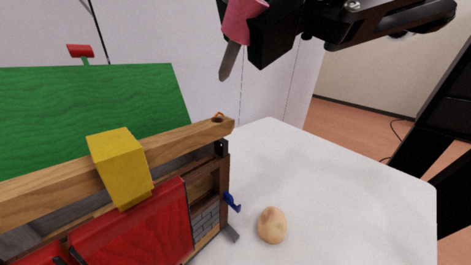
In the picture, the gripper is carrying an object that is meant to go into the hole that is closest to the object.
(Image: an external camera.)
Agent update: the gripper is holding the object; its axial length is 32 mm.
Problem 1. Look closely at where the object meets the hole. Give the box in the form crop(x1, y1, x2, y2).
crop(160, 20, 300, 160)
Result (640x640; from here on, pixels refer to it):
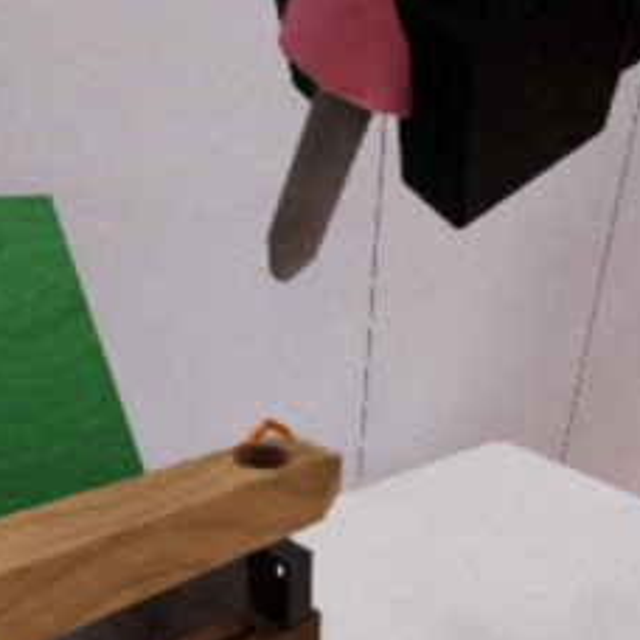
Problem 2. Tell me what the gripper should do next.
Tilt the object's tail end 18° to the left and 19° away from the viewer, pivoting on its bottom. Shift the object 2 mm to the left. Then push it straight in.
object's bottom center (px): [279, 277]
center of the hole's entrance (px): [261, 457]
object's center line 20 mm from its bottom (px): [357, 66]
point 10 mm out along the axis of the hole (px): [260, 373]
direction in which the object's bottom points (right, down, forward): [-0.38, 0.63, 0.68]
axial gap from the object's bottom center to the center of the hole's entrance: 20 mm
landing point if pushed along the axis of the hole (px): [279, 458]
